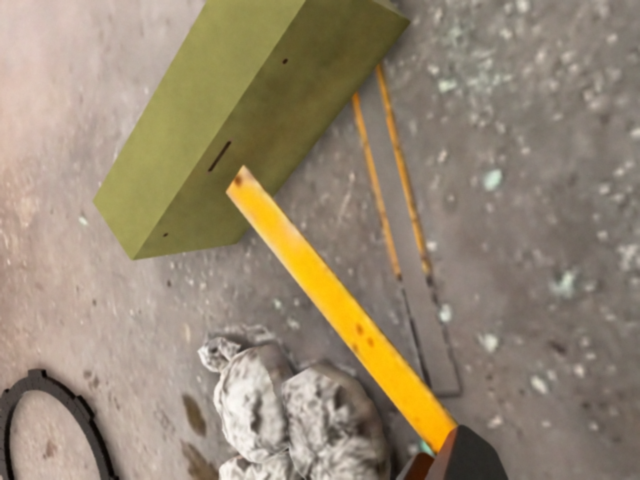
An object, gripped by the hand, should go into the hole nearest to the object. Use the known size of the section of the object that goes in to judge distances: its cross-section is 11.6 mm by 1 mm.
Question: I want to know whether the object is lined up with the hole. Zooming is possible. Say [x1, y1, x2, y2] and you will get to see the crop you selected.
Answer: [160, 100, 350, 290]
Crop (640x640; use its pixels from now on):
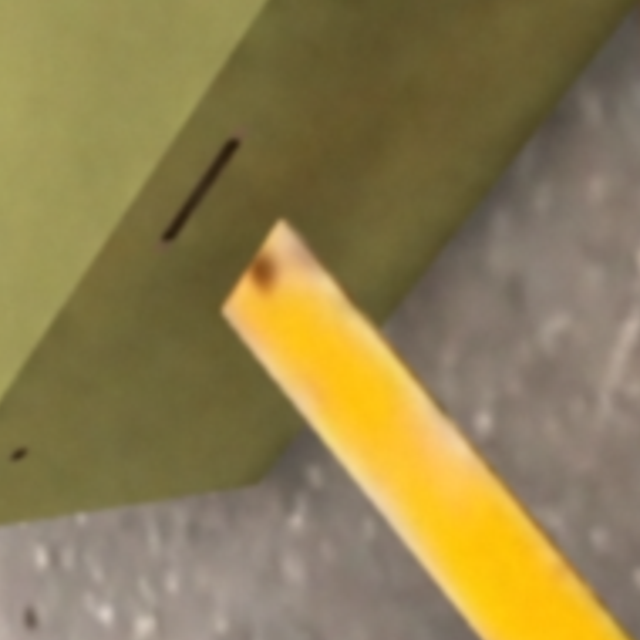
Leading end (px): [252, 263]
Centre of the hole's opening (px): [200, 191]
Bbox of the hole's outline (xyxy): [163, 139, 238, 240]
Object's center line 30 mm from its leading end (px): [461, 517]
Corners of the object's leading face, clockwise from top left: [279, 216], [287, 216], [226, 309], [218, 310]
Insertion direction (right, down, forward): [-0.59, -0.74, 0.30]
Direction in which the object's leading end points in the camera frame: [-0.62, -0.73, 0.28]
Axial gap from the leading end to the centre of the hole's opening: 8 mm
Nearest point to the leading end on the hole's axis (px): [251, 257]
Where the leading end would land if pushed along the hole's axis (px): [201, 198]

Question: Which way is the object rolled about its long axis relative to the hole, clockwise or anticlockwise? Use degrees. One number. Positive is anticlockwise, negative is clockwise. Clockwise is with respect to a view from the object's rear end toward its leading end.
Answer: 3.3

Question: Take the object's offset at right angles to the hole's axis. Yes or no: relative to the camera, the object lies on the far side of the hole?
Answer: Yes

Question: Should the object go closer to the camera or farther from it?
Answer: Closer

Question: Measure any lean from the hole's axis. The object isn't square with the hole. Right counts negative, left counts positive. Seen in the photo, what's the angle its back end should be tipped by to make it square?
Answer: 1.6°

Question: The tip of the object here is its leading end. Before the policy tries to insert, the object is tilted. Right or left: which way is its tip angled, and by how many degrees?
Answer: Left, 1.6 degrees

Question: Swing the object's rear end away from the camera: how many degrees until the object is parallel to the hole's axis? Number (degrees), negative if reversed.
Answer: -1.4
